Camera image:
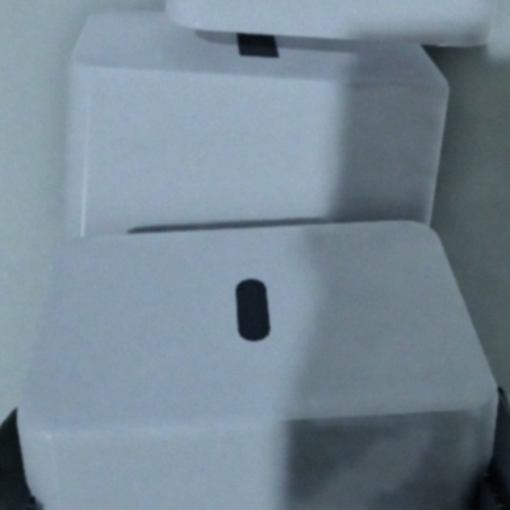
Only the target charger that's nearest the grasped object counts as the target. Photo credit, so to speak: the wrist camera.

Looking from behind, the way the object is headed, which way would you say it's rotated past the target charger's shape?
Counterclockwise.
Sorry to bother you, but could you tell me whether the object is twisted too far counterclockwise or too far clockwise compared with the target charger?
Counterclockwise
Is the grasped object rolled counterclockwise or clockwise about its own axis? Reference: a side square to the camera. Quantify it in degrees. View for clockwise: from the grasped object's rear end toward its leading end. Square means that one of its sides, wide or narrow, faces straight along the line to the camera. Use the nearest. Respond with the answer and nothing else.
Clockwise, 1.7°
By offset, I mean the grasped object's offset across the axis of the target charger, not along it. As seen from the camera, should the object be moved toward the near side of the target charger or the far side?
near
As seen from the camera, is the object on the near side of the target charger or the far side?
far
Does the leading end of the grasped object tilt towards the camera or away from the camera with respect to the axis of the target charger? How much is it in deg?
Towards, 7.5°
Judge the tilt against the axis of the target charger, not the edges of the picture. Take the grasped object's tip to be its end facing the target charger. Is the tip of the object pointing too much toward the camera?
Yes
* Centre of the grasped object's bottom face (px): [250, 379]
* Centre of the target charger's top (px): [244, 285]
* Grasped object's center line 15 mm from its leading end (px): [258, 492]
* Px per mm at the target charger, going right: 7.9
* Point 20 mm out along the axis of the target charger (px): [251, 387]
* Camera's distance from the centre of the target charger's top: 12.5 cm
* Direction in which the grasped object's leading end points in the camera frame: [-0.05, -0.38, 0.92]
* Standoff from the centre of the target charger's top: 13.5 mm
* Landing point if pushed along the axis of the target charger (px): [245, 311]
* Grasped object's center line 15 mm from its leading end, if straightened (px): [257, 476]
